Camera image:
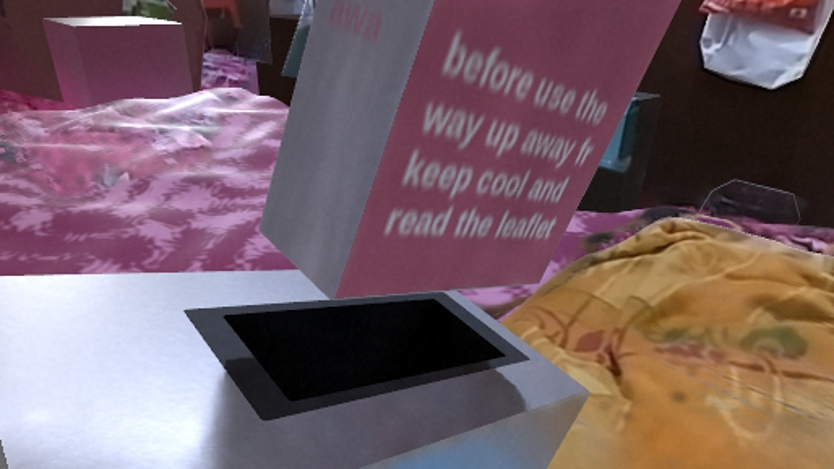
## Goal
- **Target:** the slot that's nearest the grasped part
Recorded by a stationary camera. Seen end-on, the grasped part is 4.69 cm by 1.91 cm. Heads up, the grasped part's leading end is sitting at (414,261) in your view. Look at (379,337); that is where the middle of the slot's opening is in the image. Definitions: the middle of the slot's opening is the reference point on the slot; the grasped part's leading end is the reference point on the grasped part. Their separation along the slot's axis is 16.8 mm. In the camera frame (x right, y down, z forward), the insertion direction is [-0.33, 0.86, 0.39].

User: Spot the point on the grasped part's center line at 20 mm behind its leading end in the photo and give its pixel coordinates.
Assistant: (461,141)
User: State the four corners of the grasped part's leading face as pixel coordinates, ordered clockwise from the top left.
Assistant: (256,230), (466,236), (539,285), (330,302)
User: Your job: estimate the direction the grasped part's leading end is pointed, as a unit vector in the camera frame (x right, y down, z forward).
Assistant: [-0.33, 0.85, 0.40]
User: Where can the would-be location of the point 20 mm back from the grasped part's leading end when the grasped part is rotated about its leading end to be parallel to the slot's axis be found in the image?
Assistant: (461,140)
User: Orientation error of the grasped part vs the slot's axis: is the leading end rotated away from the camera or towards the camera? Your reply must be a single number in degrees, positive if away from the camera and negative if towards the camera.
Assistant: 1
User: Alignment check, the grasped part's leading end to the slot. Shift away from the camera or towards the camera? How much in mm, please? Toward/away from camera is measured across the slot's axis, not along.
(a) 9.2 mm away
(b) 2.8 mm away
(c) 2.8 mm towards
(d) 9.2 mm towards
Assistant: b
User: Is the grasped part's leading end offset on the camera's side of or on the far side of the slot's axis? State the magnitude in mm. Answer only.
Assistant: 2.8 mm to the camera's side
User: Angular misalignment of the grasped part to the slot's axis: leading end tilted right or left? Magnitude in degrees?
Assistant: 0°
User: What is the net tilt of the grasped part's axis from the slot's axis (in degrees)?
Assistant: 1
